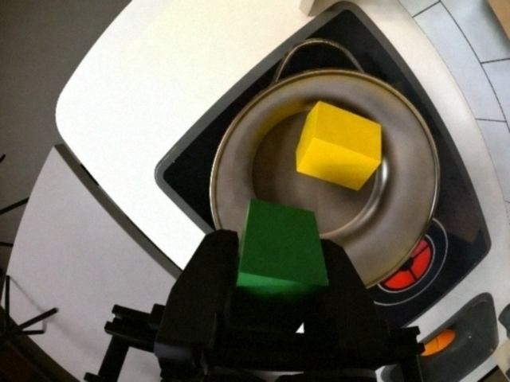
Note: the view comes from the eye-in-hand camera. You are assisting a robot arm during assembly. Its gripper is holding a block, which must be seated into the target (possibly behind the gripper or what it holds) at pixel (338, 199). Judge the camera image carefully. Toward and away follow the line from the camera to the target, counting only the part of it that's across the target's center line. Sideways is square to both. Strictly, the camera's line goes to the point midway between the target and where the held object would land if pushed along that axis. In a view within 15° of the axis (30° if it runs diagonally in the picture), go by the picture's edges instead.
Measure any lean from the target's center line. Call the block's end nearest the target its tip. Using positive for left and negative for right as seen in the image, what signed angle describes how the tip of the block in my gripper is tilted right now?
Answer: -7.6°

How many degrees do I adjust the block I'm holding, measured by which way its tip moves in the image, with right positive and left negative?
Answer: -7.6°

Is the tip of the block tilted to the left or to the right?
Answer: The tip is tilted to the right.

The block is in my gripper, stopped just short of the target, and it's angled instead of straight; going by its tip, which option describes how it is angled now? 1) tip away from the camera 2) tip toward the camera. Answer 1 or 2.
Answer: 2

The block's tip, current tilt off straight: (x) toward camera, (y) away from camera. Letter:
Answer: x

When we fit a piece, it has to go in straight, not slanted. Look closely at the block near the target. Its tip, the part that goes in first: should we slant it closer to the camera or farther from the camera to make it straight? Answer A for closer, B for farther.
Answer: B

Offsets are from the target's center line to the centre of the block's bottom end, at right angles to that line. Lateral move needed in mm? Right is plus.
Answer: 35.0 mm

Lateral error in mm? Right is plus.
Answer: -35.0 mm
